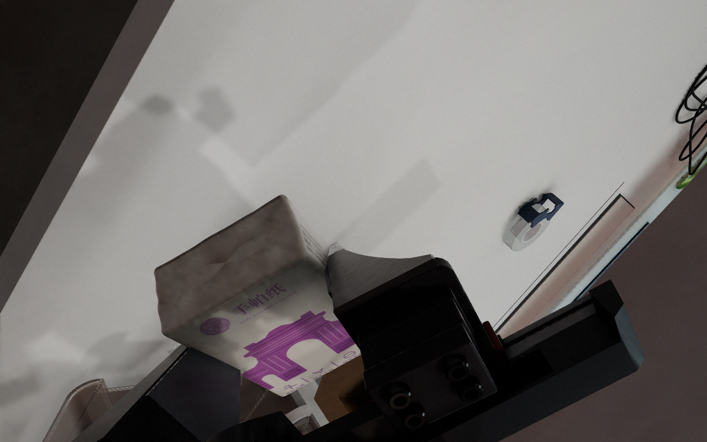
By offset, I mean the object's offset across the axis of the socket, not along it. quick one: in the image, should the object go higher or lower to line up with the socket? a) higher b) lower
b
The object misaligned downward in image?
No
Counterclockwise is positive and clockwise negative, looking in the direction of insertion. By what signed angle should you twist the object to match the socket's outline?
+14°
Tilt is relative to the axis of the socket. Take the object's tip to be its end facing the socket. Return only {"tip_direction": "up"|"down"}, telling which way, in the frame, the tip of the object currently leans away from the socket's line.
{"tip_direction": "down"}
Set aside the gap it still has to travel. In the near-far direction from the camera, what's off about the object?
It's too near the camera.
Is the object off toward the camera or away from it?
toward
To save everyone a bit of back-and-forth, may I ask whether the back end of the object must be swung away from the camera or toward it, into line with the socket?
Toward
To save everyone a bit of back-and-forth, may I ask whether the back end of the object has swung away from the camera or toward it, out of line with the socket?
Away
